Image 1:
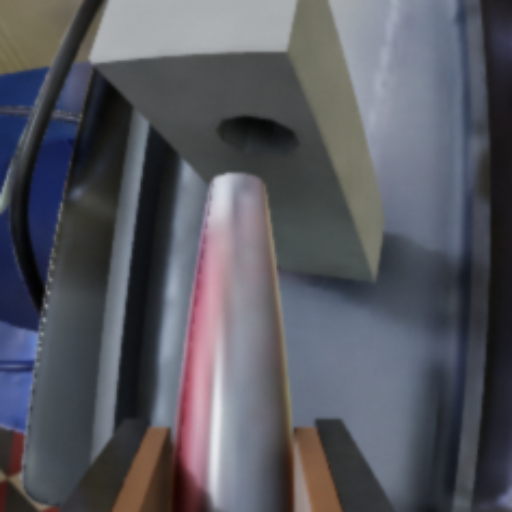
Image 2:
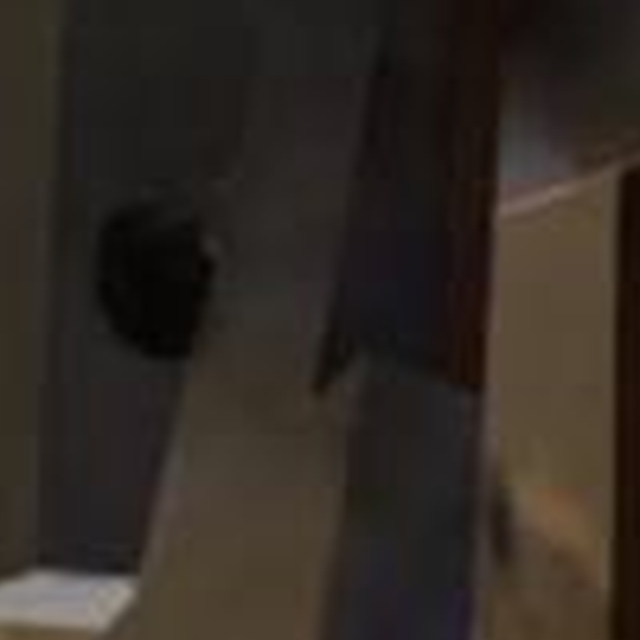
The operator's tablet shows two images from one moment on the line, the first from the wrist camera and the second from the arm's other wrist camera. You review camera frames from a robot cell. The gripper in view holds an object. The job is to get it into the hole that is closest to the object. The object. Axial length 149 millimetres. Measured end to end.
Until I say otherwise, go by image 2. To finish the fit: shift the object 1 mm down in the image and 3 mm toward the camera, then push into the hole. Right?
Not yet. Swing the object's back end 5° down in the image and 9° away from the camera, pivoting on its leading end. Then make that move, and slide it straight in.
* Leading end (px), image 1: (237, 184)
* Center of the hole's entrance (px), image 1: (257, 136)
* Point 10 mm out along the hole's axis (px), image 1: (245, 199)
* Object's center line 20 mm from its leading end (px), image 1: (235, 318)
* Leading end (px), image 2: (250, 230)
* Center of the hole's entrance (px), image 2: (165, 275)
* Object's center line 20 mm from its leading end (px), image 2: (383, 148)
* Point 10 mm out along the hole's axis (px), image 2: (247, 243)
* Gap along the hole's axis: 7 mm
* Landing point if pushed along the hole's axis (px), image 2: (194, 252)
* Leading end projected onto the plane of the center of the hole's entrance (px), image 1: (245, 143)
